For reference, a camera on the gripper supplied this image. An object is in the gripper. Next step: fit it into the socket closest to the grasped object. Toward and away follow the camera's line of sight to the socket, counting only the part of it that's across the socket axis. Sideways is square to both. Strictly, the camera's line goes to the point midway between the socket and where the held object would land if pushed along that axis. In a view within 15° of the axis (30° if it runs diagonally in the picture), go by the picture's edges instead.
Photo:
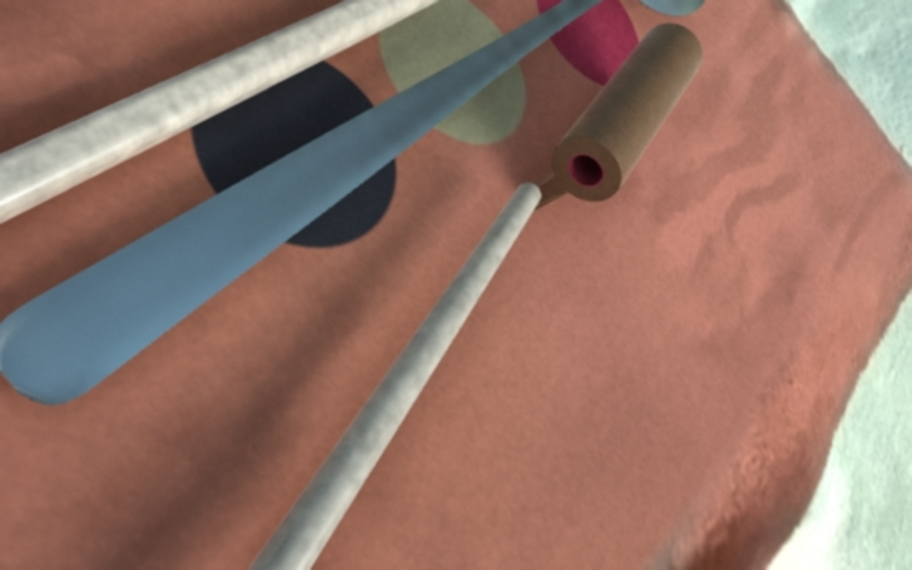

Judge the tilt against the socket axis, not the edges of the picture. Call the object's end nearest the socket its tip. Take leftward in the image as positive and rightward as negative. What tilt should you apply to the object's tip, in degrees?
-3.1°
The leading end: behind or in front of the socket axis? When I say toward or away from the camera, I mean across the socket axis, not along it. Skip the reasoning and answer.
Behind
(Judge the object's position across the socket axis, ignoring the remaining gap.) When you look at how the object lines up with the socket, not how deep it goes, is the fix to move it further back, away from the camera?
No
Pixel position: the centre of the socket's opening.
(585, 170)
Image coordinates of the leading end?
(531, 190)
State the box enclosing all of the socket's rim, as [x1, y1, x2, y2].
[569, 155, 602, 185]
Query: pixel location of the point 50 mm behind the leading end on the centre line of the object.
(398, 390)
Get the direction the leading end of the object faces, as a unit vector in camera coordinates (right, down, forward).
[0.45, -0.66, 0.60]
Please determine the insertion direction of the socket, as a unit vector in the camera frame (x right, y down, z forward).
[0.49, -0.63, 0.61]
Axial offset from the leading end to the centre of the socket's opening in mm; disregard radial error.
7.5 mm
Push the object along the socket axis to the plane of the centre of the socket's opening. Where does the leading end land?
(548, 168)
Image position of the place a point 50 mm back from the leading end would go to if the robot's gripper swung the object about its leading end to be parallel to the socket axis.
(383, 379)
